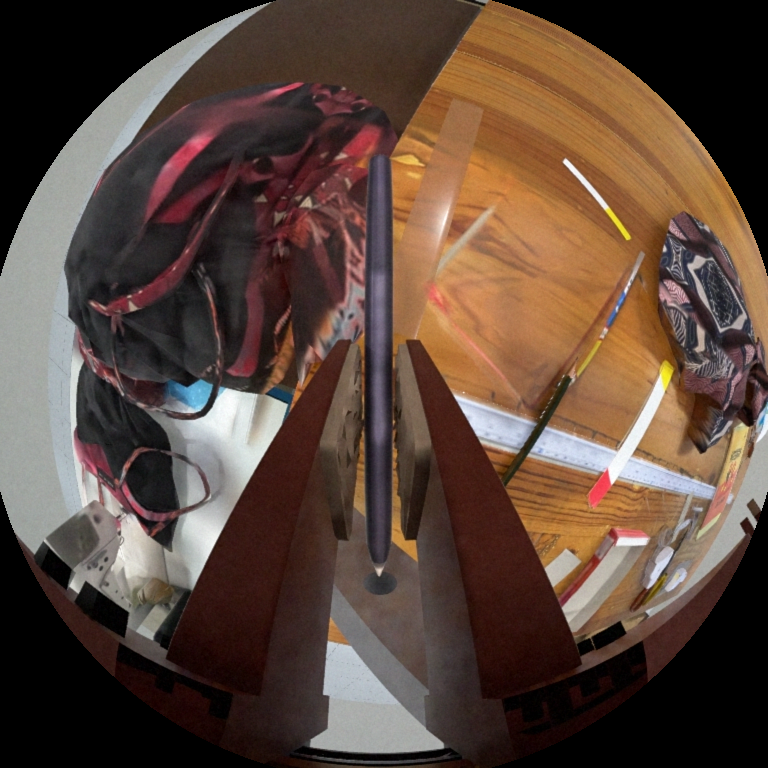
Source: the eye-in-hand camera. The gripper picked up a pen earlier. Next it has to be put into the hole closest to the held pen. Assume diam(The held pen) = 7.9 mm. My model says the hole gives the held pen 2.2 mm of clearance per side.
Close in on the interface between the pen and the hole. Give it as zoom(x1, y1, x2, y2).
zoom(320, 510, 440, 630)
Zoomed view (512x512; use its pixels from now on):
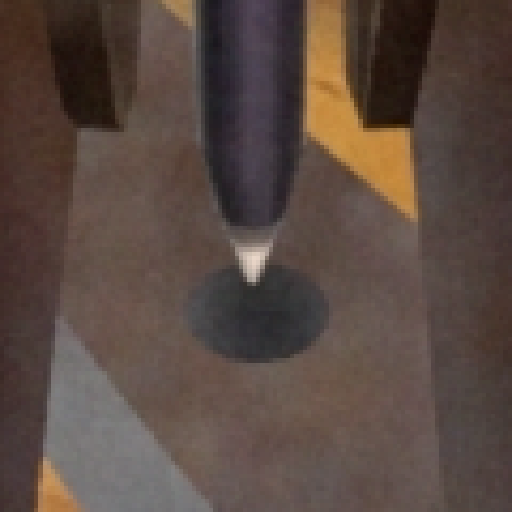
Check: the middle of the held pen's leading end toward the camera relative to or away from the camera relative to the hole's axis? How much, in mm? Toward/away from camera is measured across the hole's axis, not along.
3 mm toward
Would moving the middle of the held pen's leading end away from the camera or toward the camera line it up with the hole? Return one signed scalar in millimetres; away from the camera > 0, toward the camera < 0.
3
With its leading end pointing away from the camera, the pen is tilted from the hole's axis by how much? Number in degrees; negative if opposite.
-1
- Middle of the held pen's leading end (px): [252, 279]
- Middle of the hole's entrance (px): [257, 310]
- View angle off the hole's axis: 40 degrees
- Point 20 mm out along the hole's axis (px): [253, 152]
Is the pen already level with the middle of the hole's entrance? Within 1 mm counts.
No
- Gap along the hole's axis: 8 mm
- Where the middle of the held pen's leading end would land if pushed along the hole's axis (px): [254, 334]
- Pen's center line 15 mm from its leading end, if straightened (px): [248, 151]
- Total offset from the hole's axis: 3 mm
